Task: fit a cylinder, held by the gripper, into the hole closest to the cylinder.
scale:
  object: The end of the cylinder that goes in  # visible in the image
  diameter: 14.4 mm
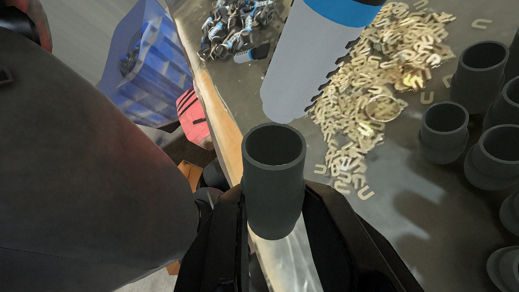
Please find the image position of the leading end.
[278, 110]
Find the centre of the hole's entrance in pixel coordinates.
[273, 142]
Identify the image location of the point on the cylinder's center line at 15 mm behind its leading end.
[300, 68]
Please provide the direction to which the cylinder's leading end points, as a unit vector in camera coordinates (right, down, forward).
[-0.28, 0.55, 0.79]
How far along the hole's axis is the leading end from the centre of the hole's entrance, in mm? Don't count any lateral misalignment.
10.9 mm
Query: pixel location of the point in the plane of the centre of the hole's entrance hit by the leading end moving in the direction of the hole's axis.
[277, 137]
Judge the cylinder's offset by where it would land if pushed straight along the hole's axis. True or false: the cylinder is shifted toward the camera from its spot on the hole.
False
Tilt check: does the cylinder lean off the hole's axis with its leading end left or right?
left
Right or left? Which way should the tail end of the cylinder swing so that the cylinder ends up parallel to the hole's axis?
left
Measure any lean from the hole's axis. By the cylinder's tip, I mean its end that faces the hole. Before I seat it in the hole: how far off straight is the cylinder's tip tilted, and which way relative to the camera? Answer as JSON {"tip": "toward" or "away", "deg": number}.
{"tip": "away", "deg": 9}
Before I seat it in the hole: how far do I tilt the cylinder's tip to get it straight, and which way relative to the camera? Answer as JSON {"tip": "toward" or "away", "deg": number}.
{"tip": "toward", "deg": 9}
